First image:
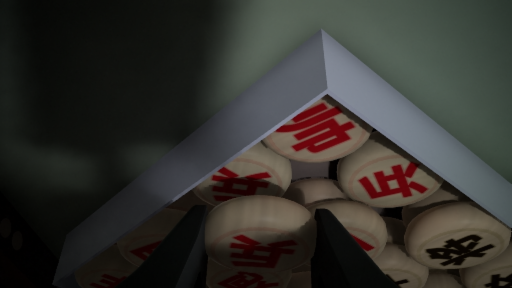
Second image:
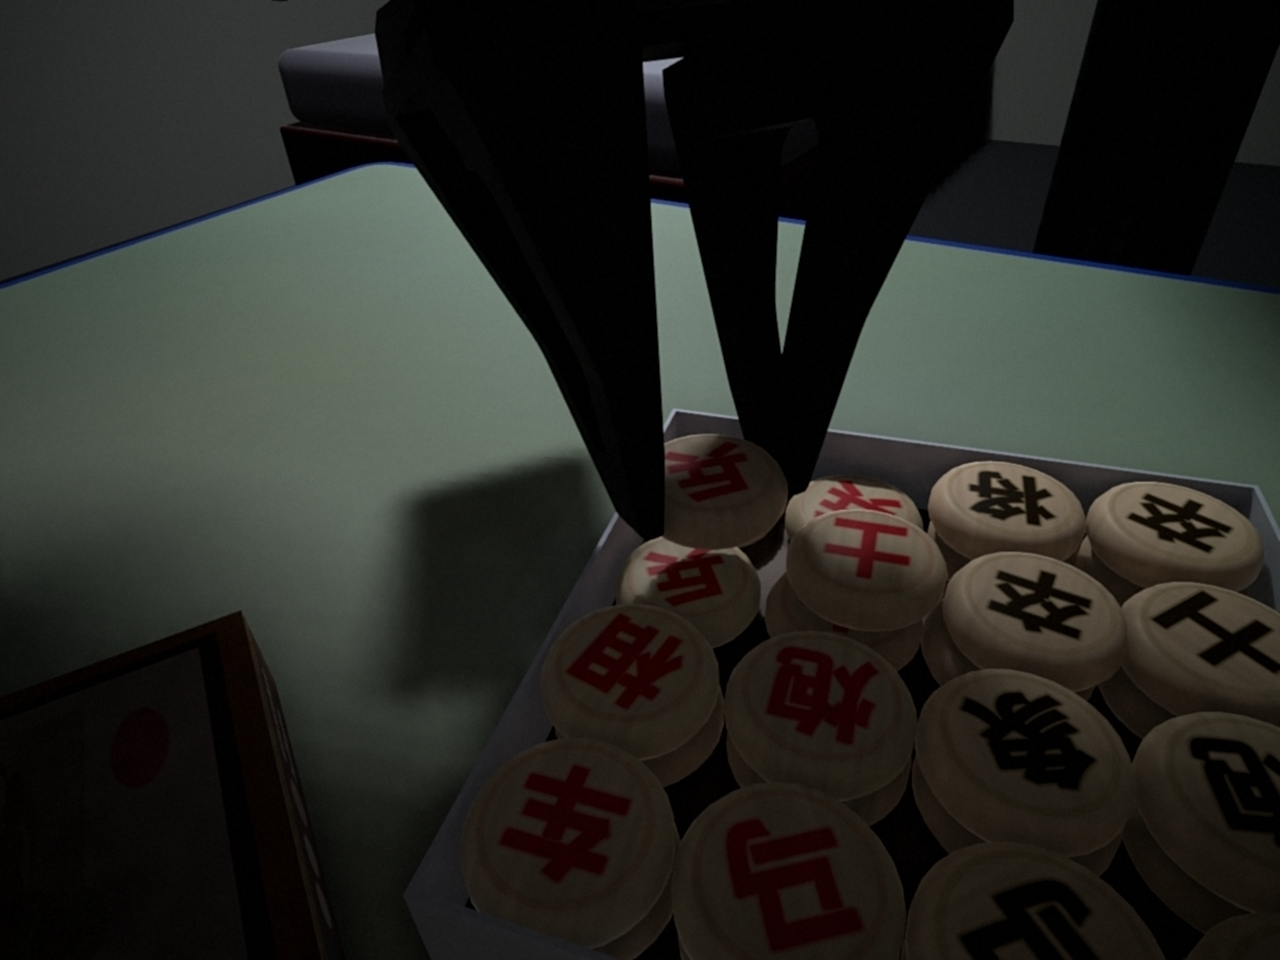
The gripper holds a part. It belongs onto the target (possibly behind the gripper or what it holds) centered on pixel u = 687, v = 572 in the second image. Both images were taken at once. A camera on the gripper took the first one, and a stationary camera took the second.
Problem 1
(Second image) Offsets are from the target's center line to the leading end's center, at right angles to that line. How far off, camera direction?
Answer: 4.8 mm too far from the camera.
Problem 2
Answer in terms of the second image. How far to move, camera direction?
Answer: 4.8 mm toward the camera.
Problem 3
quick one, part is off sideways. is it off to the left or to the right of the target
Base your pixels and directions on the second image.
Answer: to the right
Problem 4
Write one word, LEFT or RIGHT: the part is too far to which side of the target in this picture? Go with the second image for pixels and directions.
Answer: RIGHT
